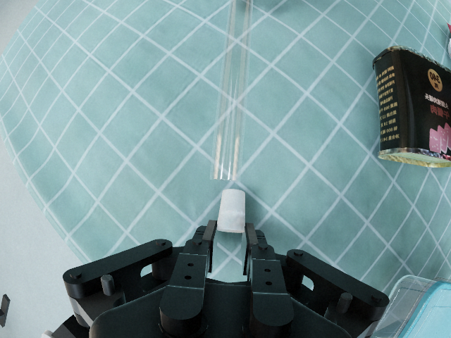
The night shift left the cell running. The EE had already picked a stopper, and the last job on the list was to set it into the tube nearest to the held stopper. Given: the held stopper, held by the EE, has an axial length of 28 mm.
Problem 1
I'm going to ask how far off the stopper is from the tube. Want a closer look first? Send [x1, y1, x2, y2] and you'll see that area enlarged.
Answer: [190, 150, 290, 250]
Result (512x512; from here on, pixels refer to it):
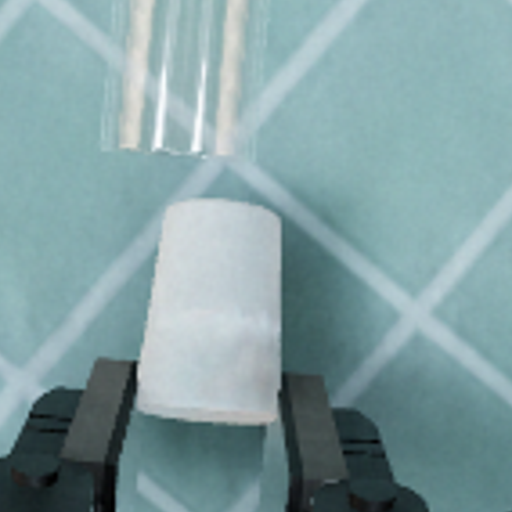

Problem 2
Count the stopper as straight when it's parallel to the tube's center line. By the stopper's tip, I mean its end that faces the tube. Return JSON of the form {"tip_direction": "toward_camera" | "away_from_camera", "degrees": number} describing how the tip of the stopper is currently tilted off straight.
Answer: {"tip_direction": "away_from_camera", "degrees": 19}

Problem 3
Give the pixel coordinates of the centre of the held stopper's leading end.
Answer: [223, 214]

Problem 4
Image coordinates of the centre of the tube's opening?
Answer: [176, 155]

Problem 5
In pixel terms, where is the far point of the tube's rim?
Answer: [178, 154]

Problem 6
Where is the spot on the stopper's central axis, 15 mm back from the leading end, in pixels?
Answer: [214, 320]

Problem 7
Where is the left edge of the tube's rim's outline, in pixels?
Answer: [106, 149]

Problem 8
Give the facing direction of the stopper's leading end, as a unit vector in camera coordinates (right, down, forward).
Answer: [0.09, -0.93, 0.36]

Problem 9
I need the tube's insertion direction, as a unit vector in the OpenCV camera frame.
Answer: [0.09, -1.00, 0.03]

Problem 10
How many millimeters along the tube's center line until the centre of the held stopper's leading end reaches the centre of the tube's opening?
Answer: 7.7 mm

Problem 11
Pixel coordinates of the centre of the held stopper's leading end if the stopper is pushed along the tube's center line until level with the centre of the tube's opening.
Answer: [228, 158]
